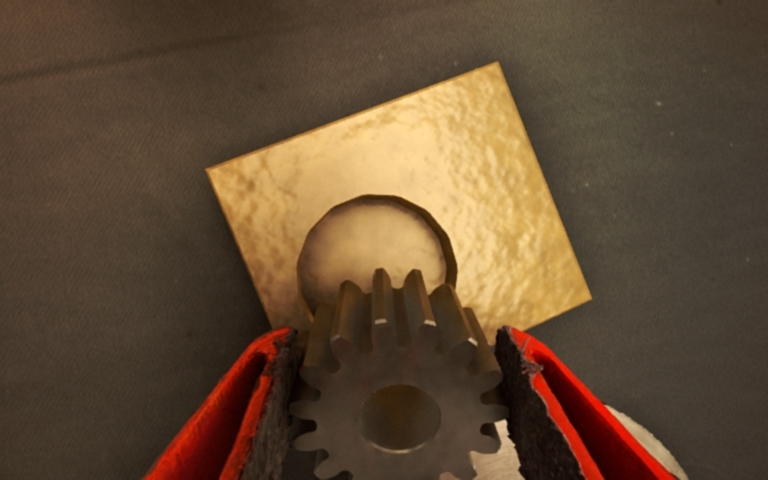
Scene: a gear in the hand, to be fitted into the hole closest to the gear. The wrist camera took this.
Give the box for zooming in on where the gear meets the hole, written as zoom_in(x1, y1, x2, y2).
zoom_in(190, 70, 600, 480)
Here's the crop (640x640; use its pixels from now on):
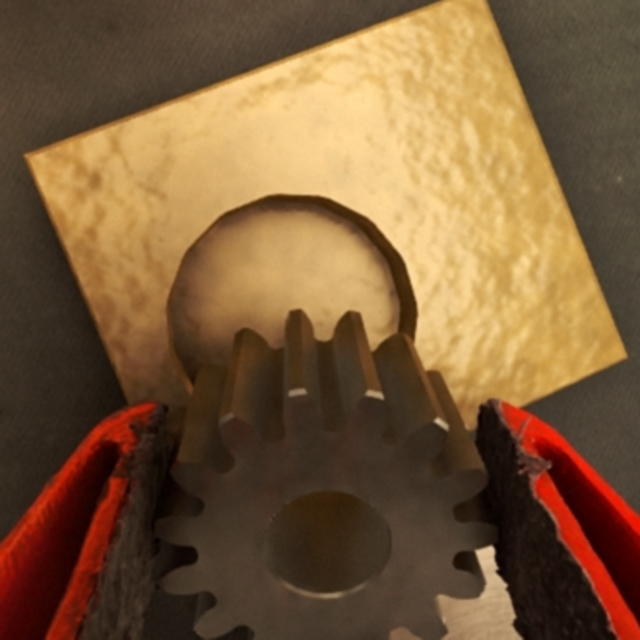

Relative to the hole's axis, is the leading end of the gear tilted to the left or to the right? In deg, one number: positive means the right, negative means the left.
6

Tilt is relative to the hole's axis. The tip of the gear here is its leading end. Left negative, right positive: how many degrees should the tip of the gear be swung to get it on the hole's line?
-6°

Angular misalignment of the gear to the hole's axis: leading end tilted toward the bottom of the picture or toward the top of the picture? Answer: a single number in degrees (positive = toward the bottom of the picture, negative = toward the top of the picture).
-19

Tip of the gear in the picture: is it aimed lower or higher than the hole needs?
higher

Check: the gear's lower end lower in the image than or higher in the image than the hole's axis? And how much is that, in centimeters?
lower, 1.71 cm

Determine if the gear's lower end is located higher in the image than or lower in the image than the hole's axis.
lower

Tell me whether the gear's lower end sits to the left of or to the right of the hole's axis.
right

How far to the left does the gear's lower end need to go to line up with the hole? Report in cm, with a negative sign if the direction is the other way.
0.24

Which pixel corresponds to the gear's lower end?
[318, 432]

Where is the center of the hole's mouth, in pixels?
[295, 319]

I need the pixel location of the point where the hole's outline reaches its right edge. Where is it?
[418, 318]

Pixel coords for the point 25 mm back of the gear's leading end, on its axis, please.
[326, 544]

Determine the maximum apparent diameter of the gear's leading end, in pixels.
270 px

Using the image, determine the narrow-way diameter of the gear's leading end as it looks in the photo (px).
235 px

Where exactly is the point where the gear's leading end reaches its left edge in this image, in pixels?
[182, 428]

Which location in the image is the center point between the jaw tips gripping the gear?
[320, 460]

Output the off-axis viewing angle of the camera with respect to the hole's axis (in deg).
8°

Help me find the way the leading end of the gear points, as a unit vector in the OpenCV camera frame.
[-0.02, -0.30, 0.95]

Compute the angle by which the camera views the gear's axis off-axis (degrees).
32°

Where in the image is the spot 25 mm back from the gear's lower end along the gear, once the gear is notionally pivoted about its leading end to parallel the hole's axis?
[351, 479]

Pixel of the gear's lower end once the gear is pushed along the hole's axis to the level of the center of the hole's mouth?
[308, 418]

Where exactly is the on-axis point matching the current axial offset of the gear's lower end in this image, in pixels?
[303, 323]
